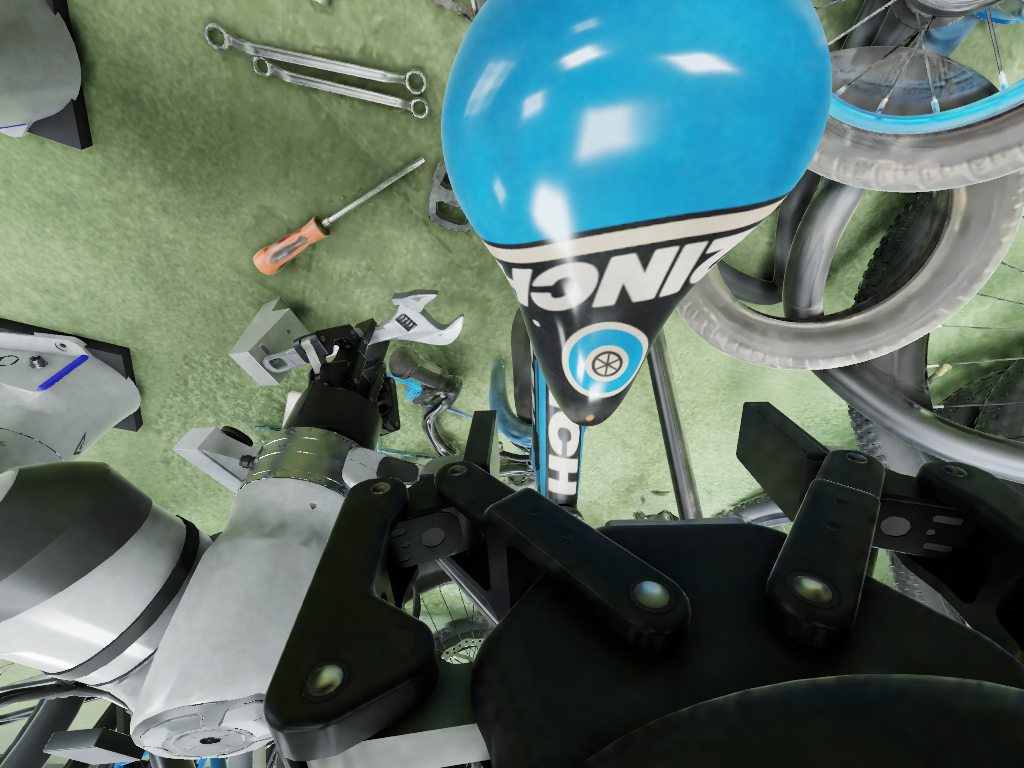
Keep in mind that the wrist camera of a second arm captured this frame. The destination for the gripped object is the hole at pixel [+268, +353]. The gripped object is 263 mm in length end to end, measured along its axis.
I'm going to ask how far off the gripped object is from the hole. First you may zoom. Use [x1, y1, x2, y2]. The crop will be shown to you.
[230, 320, 330, 420]
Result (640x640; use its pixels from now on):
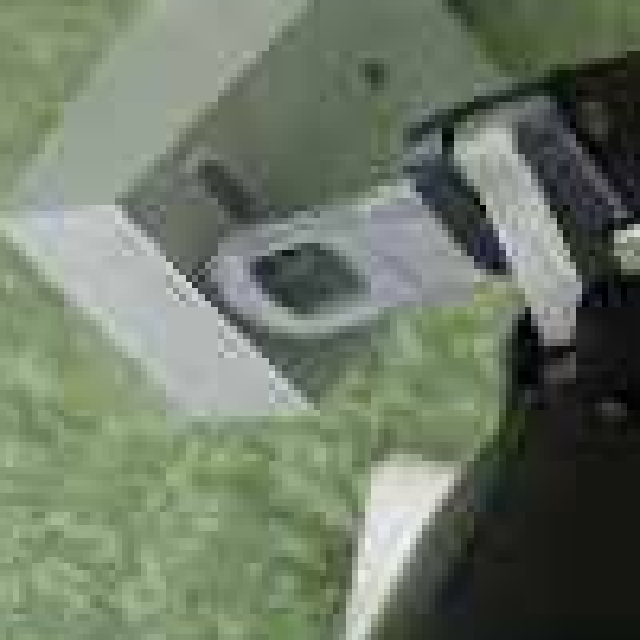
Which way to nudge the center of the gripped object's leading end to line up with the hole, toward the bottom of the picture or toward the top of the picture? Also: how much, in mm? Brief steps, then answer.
Leading end at (232, 297), hole at (247, 214)
Gap along the axis ≈ 4.7 mm
Pushed straight in, it lands at (216, 299)
Its miss has a component of 81.4 px toward the bottom of the picture
Scale that way ≈ 5.32 px/mm
Offset = 81.4 / 5.32 = 15.3 mm
Answer: 15.3 mm up
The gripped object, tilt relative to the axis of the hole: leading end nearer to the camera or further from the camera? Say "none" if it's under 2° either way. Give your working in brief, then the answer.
If it were straight, the gripped object would be seen about 36° from end-on
It's seen about 44° from end-on
Its back end leans 44 - 36 = 8° further from the camera, so its leading end points nearer to the camera
Answer: Nearer
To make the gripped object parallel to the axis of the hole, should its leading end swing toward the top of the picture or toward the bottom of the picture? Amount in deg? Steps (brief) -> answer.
Leading end at (232, 297)
30 mm back along its center line: (355, 262)
If it were straight, that would be at (342, 288)
The difference has a component of 24.0 px toward the top of the picture
At about 5.48 px/mm, that's 24.0 / 5.48 = 4.4 mm
Its back end leans asin(4.4 / 30) = 8° that way, so its leading end points toward the bottom of the picture
Answer: 8° up
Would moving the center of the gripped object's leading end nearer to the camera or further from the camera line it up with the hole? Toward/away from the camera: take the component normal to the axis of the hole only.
Further
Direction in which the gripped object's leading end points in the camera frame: [-0.93, 0.20, 0.32]
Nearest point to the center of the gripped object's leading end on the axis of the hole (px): (264, 212)
